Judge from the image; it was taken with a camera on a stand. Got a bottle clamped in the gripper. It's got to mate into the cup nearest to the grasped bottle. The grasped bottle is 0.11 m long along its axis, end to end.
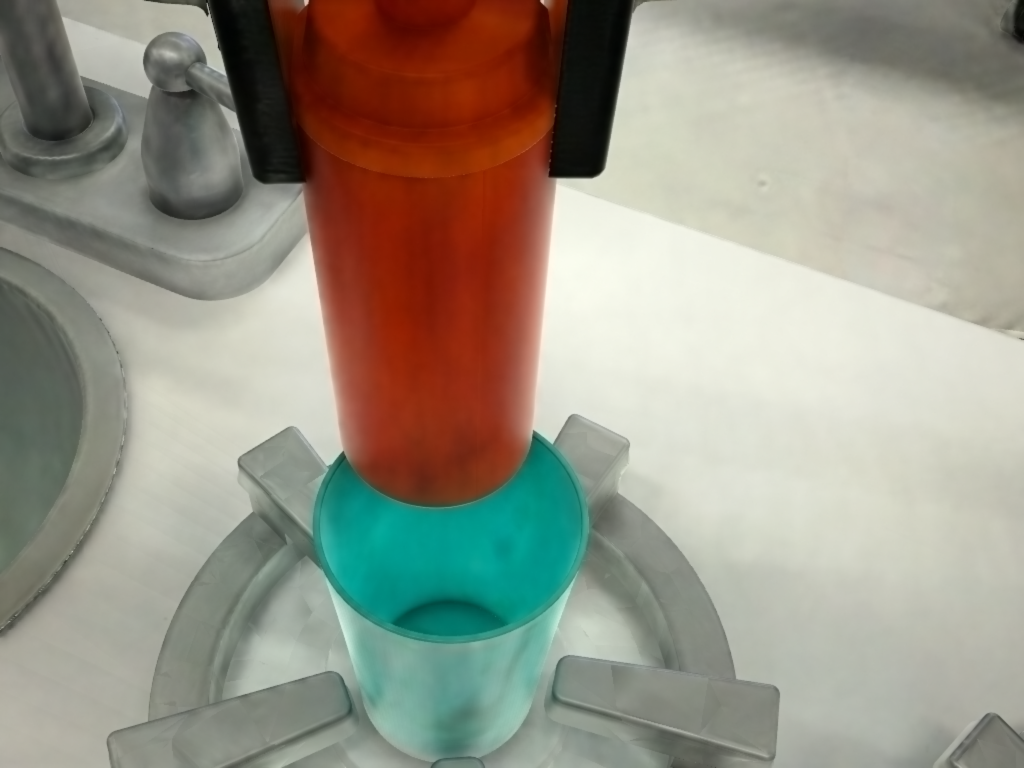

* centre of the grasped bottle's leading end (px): x=436, y=430
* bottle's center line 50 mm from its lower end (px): x=440, y=232
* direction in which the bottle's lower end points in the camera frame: [-0.06, 0.62, 0.78]
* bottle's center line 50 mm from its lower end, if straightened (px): x=437, y=230
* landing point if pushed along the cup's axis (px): x=436, y=437

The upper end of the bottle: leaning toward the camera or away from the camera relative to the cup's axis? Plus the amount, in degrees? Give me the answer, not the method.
0°

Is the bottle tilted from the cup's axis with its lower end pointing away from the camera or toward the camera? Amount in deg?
0°

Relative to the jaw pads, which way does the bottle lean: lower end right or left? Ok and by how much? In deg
left, 2°

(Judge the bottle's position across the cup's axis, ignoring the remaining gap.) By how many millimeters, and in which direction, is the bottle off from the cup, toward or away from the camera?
17 mm away from the camera

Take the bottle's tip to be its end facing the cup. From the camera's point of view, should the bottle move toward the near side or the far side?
Toward the near side.

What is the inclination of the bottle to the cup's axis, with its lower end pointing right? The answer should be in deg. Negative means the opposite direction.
-1

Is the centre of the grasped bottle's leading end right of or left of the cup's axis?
left
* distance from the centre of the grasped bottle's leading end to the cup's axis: 17 mm
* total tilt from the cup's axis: 1°
